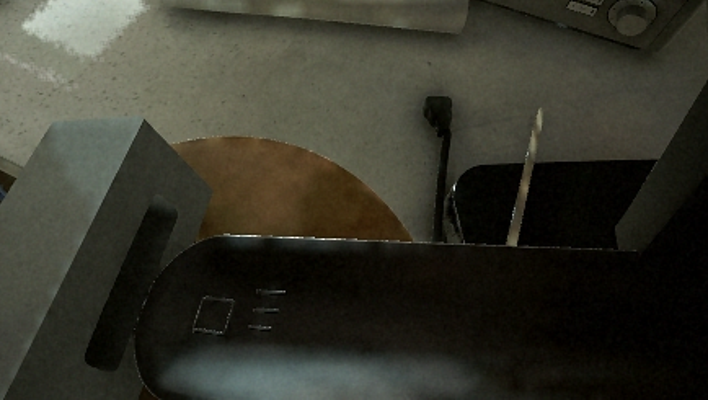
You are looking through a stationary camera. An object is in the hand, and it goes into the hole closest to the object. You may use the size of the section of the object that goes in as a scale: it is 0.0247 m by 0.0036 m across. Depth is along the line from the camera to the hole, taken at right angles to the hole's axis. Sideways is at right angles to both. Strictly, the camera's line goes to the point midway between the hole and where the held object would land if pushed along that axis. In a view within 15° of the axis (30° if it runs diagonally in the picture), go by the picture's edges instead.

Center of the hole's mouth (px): (136, 276)
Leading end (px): (148, 307)
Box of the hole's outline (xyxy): [79, 189, 180, 375]
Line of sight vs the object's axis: 43°
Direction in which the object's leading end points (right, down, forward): [-0.87, 0.13, 0.48]
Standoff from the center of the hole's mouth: 6 mm
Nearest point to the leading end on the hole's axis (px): (164, 279)
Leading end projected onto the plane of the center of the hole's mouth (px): (119, 303)
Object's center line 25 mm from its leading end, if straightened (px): (285, 325)

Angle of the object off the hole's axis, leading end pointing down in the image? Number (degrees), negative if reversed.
+1

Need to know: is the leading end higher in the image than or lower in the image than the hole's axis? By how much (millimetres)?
5 mm lower

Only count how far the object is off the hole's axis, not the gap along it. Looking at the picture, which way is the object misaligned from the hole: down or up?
Down

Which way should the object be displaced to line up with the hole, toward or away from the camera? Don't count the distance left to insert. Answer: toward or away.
away

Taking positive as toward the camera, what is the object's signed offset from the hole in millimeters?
+3 mm

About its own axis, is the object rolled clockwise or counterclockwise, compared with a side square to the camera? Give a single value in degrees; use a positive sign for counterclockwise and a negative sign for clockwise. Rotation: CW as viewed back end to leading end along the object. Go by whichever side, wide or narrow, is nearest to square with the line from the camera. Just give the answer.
-14

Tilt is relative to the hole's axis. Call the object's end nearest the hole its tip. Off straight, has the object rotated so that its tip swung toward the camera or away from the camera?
Away from the camera

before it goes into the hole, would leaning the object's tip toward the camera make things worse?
no
